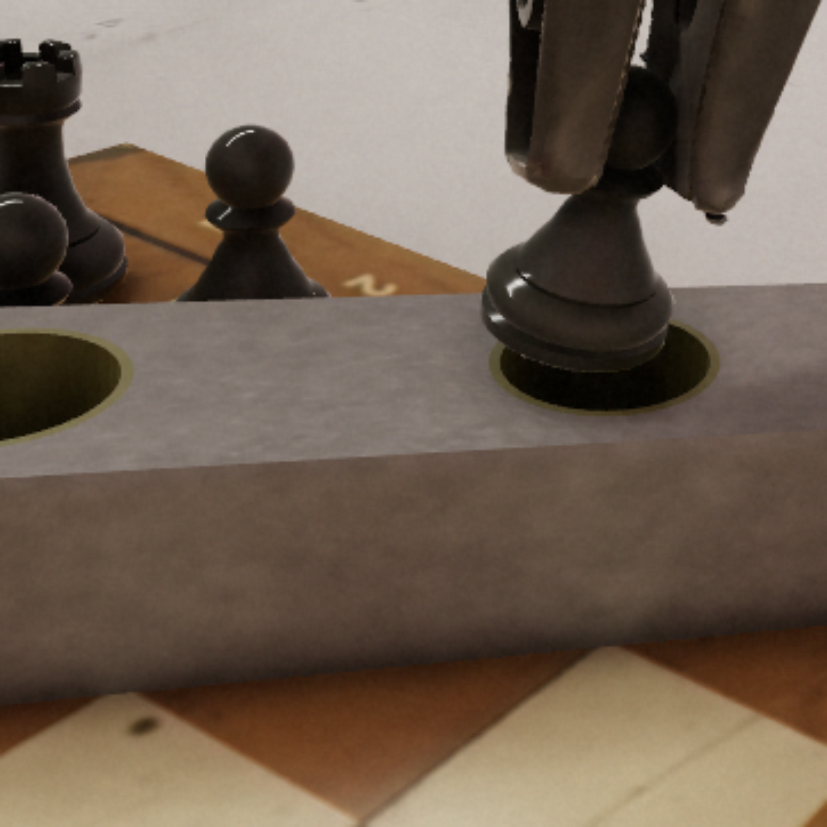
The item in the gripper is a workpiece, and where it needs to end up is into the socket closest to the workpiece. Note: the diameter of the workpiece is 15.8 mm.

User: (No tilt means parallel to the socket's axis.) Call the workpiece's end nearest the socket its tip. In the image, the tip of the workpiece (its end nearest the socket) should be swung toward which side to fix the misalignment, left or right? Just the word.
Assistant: right
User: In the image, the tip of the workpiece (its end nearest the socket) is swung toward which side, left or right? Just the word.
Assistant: left
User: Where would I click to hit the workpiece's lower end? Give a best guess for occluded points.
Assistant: [572, 325]
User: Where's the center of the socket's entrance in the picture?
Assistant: [606, 359]
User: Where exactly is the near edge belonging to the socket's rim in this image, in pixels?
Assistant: [605, 411]
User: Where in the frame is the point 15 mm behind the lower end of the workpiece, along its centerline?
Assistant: [613, 168]
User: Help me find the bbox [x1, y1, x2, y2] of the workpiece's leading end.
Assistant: [478, 280, 664, 374]
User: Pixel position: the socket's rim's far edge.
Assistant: [607, 313]
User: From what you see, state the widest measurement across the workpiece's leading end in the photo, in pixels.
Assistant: 189
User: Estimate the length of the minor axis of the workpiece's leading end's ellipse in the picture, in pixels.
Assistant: 88
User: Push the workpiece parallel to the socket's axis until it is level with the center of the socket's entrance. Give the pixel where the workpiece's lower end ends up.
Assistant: [571, 356]
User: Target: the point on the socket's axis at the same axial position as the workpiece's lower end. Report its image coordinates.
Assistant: [608, 328]
